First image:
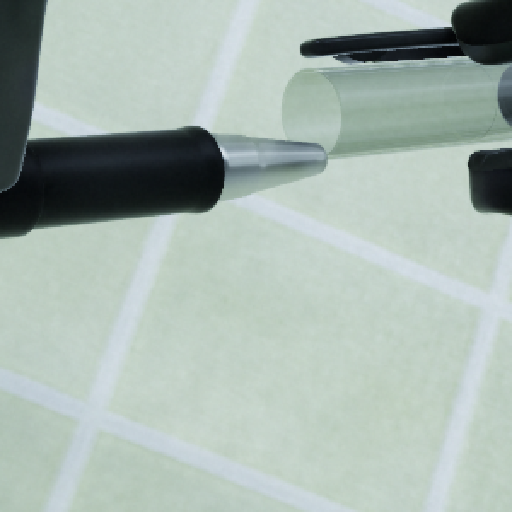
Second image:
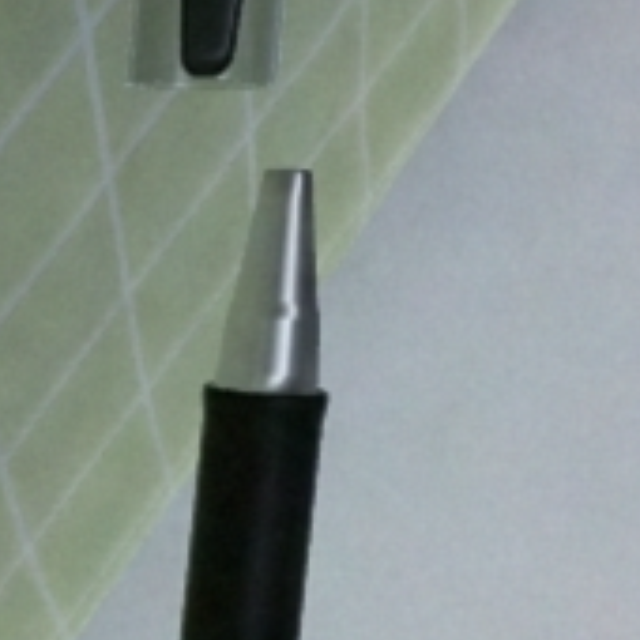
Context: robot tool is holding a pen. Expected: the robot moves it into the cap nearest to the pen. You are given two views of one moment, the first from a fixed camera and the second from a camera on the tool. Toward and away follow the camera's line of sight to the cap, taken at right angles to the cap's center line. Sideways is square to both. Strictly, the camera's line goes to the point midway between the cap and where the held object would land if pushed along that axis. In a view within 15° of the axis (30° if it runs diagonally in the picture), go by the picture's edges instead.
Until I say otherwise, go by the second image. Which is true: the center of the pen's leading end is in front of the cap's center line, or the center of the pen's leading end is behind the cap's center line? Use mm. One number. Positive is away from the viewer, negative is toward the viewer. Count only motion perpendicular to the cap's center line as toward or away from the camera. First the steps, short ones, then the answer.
The second image: leading end at (288, 169), cap at (200, 85)
The first image: leading end at (318, 158), cap at (311, 114)
Let g be the gap along the axis, d the offset away from the second image's camera, and s the offset to the right in the second image
s ≈ 6.2 mm
In the second image it looks 5.6 mm out along the axis: 1.0 g + 0.06 d = 5.6
In the first image it looks 4.5 mm across the axis (down is positive): 1.0 d - 0.09 s = 4.5
Solving: g = 5.3 mm, d = 5.1 mm
=> +5.1
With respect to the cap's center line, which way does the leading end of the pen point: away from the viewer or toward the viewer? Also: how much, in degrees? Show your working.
Leading end at (288, 169)
30 mm back along its center line: (244, 585)
If it were straight, that would be at (246, 585)
The difference has a component of 0.9 px toward the viewer
At about 3.1 px/mm, that's 0.9 / 3.1 = 0.3 mm
Its back end leans asin(0.3 / 30) = 1° that way, so its leading end points away from the viewer
=> away, 1°
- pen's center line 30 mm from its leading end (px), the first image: (74, 179)
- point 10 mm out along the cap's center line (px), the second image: (186, 235)
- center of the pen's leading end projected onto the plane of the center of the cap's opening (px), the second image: (296, 90)
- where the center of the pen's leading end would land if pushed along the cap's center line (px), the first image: (357, 155)
